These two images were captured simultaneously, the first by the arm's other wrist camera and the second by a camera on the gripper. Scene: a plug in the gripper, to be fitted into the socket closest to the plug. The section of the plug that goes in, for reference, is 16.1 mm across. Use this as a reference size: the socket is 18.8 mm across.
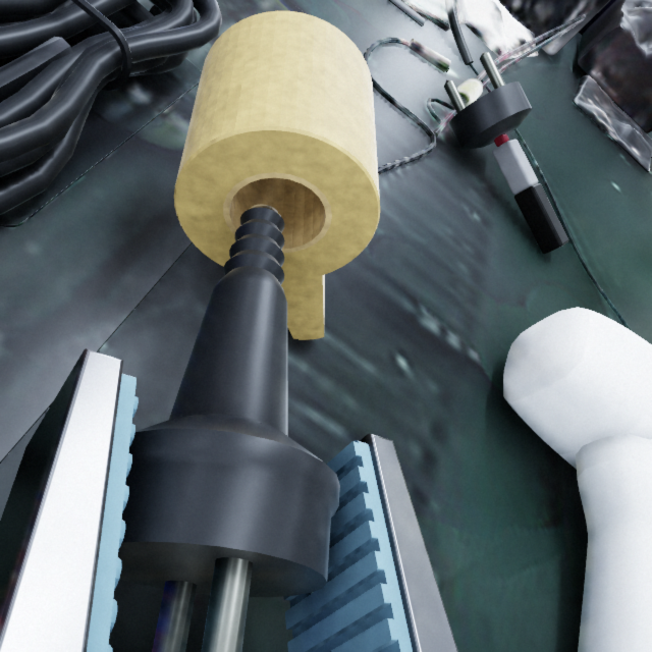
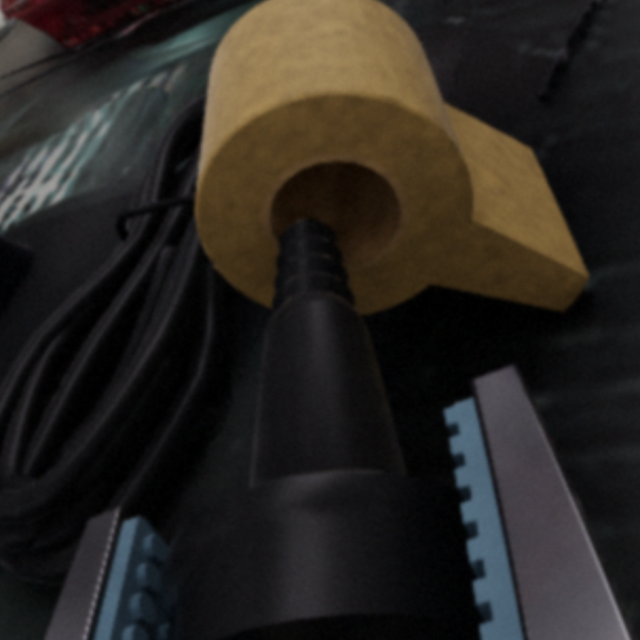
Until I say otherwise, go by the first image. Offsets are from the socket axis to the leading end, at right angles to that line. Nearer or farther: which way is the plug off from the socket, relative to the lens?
Nearer
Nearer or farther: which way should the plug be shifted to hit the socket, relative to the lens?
Farther
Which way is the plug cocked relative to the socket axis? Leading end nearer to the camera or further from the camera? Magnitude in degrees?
3 degrees nearer
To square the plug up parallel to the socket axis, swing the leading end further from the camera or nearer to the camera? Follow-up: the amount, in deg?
3 degrees further
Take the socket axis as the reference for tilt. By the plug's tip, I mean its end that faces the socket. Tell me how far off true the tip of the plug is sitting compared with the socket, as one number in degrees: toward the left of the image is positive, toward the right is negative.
-3°
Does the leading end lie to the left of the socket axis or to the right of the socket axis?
left
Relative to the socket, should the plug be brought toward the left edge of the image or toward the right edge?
It should be brought toward the right edge.
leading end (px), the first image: x=264, y=211
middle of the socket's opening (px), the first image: x=277, y=215
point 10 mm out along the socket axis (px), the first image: x=274, y=252
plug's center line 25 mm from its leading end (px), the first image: x=246, y=320
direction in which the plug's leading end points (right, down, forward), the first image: [0.06, -0.83, 0.55]
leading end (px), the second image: x=307, y=229
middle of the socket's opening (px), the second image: x=335, y=217
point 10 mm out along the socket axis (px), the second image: x=340, y=259
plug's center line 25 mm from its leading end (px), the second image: x=318, y=363
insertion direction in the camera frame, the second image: [0.01, -0.71, 0.70]
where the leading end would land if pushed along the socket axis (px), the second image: x=306, y=218
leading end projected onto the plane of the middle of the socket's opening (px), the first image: x=265, y=201
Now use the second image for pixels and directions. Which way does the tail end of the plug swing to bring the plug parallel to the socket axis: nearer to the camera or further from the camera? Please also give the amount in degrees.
4 degrees nearer
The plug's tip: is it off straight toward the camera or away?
Toward, by 4°.
